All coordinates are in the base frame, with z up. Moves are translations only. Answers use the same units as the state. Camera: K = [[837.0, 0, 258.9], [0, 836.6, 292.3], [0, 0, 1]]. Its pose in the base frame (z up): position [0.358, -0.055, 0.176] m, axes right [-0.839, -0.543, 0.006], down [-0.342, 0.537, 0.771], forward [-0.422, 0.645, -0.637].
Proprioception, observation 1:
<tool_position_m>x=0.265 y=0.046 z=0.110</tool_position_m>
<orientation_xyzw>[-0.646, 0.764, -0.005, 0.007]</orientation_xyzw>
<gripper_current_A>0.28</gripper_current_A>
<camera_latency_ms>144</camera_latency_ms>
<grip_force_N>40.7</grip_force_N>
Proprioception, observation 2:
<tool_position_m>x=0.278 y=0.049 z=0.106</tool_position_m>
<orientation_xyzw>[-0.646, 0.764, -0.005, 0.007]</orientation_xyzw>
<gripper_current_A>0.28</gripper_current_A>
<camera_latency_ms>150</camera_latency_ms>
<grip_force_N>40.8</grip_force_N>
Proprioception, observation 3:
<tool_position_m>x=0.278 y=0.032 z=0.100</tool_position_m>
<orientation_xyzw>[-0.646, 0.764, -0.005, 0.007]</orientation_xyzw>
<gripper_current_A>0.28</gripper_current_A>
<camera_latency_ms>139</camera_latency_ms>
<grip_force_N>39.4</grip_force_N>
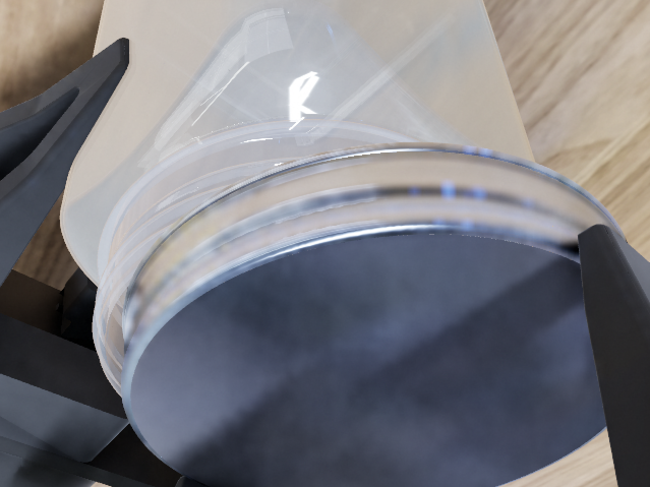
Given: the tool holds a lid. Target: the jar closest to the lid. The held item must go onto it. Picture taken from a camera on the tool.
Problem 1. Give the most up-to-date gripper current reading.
0.28 A

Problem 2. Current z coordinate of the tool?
0.100 m

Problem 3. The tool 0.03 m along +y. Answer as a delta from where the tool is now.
x=0.000 y=0.030 z=0.000

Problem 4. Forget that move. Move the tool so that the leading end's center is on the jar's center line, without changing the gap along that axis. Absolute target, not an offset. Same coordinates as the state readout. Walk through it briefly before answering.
Now at x=0.278 y=0.032 z=0.100
Move by x=0.002 y=0.018 z=0.000
x: 0.278 + 0.002 = 0.280
y: 0.032 + 0.018 = 0.050
z: 0.100 + 0.000 = 0.100
Answer: x=0.280 y=0.050 z=0.100

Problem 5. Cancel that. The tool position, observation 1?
x=0.265 y=0.046 z=0.110
